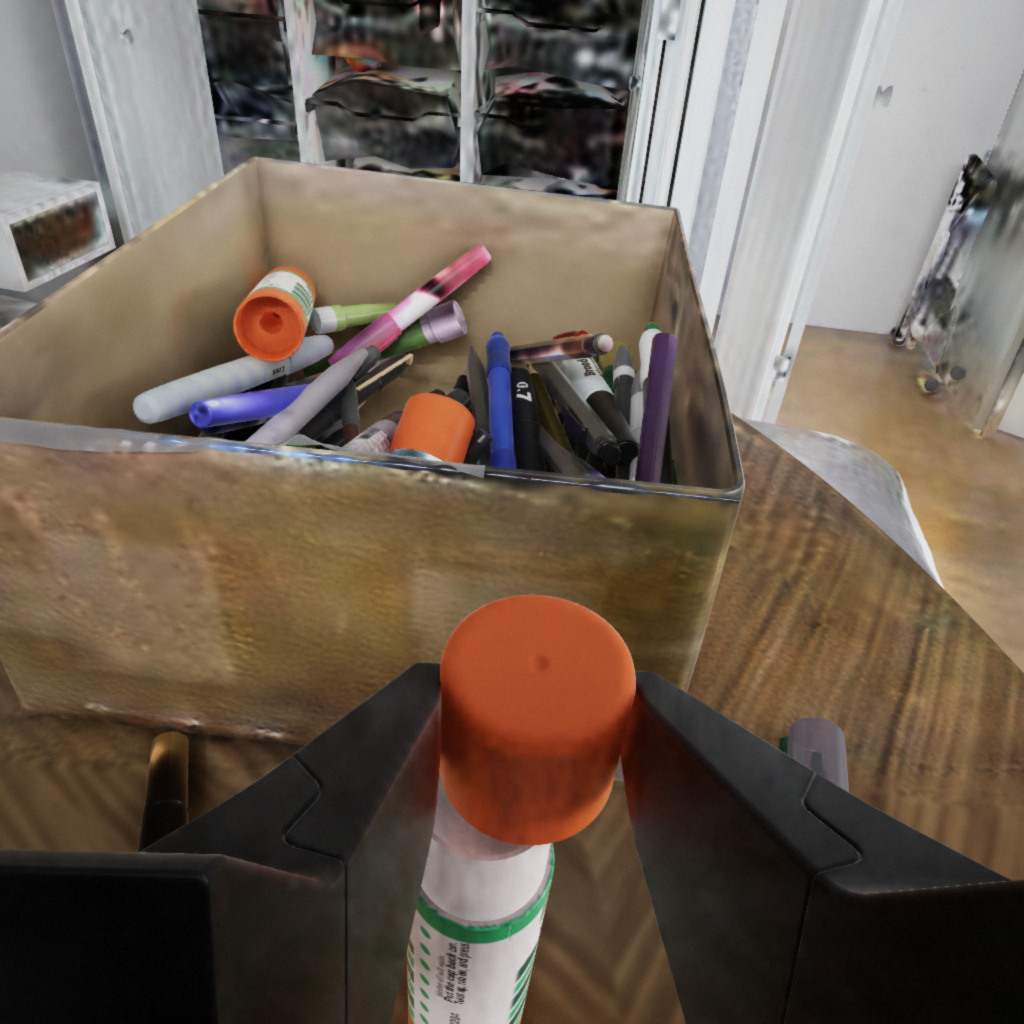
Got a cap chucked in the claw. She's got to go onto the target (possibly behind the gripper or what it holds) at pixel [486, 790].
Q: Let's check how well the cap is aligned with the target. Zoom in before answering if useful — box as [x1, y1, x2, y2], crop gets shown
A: [420, 590, 800, 970]
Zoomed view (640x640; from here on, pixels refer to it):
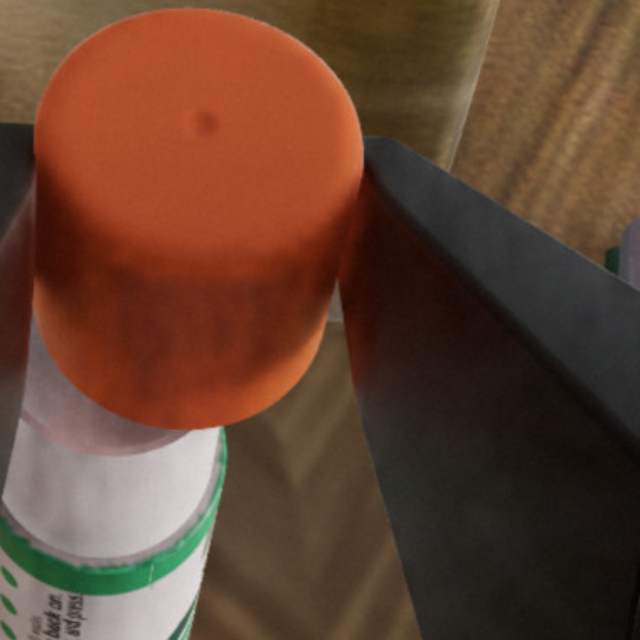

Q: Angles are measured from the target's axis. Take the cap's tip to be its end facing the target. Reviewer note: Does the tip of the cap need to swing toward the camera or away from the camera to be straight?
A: The tip needs to swing 2° toward the camera.

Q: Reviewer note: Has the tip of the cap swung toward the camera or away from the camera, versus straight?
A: The tip has swung 2° away from the camera.

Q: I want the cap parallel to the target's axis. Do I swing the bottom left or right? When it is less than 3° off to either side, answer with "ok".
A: ok

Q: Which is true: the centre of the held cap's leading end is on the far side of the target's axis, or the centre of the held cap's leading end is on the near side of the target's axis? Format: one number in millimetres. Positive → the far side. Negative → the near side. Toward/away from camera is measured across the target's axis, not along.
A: -1.0

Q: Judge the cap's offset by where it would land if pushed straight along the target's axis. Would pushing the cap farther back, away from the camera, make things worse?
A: No

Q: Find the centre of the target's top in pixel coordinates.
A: (112, 337)

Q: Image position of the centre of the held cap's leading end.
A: (179, 288)

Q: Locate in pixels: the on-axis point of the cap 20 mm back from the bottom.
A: (197, 146)

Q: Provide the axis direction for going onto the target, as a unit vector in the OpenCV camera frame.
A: [-0.08, 0.78, 0.62]

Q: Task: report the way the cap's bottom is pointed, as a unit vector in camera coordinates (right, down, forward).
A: [-0.06, 0.76, 0.64]

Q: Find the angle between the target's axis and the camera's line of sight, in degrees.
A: 32°

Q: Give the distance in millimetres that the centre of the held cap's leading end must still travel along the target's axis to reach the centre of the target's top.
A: 10.7 mm

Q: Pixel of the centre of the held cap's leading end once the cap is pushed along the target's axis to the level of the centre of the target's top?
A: (169, 355)
